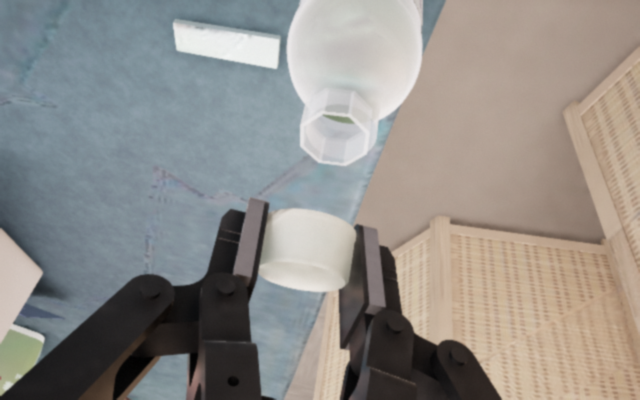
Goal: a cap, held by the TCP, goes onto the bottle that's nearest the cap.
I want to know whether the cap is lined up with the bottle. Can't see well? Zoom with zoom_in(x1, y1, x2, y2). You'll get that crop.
zoom_in(170, 20, 410, 260)
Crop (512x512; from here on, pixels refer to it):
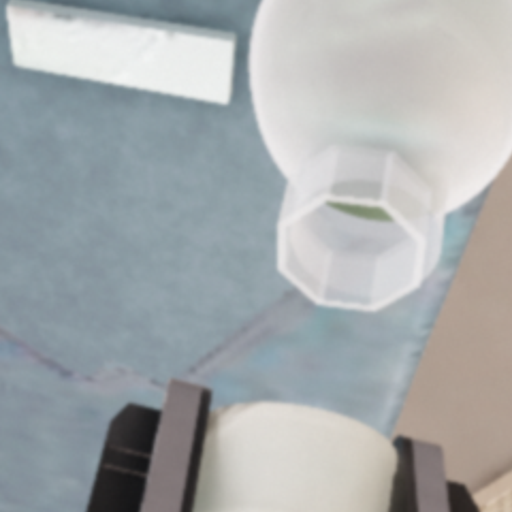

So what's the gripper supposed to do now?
Swing the cap's tail end 17 degrees closer to the camera, pivoting on its leading end. Shift the cap 3.1 mm right and 13.3 mm closer to the camera. Then slide it straight on.
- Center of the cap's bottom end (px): x=296, y=446
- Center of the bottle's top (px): x=350, y=255
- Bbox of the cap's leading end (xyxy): [198, 402, 397, 484]
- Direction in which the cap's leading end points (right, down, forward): [0.15, -0.89, 0.42]
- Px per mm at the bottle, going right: 6.0
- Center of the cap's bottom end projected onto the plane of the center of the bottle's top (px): x=322, y=308
